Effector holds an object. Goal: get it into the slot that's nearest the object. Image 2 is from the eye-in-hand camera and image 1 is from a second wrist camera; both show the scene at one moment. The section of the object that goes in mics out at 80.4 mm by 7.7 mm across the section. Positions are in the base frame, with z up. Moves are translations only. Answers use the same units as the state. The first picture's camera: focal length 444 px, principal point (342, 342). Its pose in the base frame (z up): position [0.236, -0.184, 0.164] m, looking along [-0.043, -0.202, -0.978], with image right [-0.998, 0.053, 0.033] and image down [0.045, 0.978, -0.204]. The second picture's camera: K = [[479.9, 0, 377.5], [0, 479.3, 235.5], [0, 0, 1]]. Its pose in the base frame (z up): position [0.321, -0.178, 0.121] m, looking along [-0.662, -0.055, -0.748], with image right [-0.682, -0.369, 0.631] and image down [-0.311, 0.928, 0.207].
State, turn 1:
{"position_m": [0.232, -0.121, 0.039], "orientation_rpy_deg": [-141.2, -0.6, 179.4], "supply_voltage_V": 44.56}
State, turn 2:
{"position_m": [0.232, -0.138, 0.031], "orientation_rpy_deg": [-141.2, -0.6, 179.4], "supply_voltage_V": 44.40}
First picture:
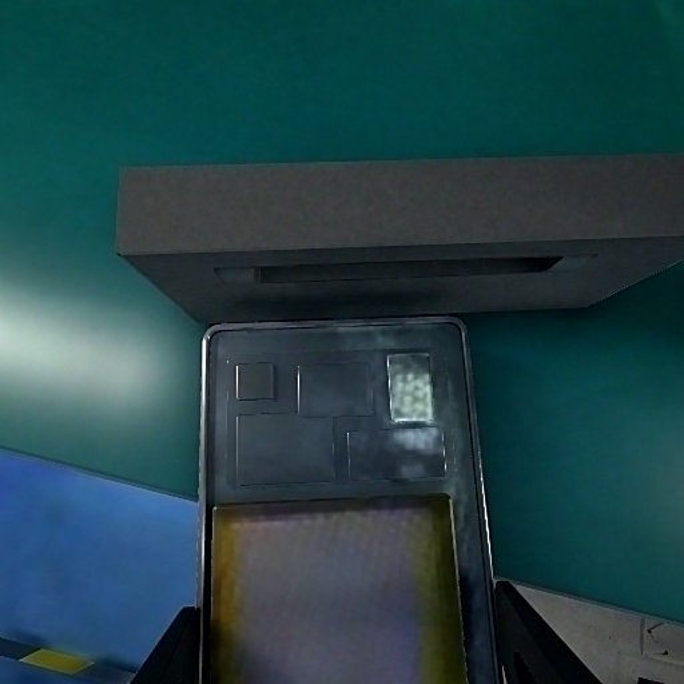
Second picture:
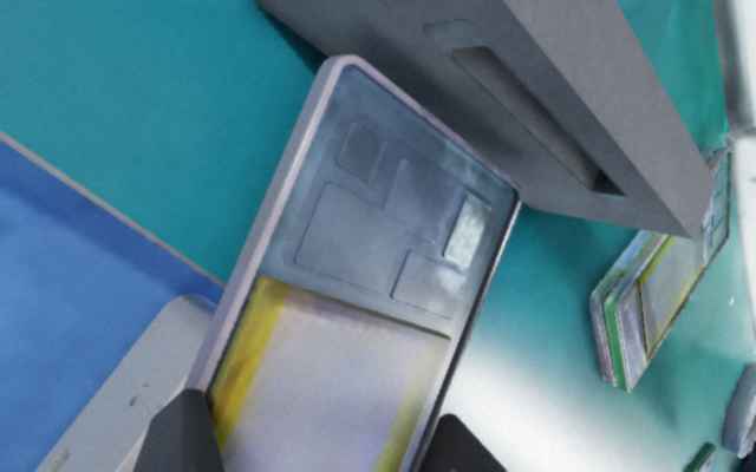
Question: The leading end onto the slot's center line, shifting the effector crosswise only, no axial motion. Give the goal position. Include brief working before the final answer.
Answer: Now at [0.232, -0.138, 0.031]
Move by [-0.019, 0.000, 0.019]
x: 0.232 - 0.019 = 0.213
y: -0.138 + 0.000 = -0.138
z: 0.031 + 0.019 = 0.050
Answer: [0.213, -0.138, 0.050]
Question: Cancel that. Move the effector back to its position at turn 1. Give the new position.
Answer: [0.232, -0.121, 0.039]
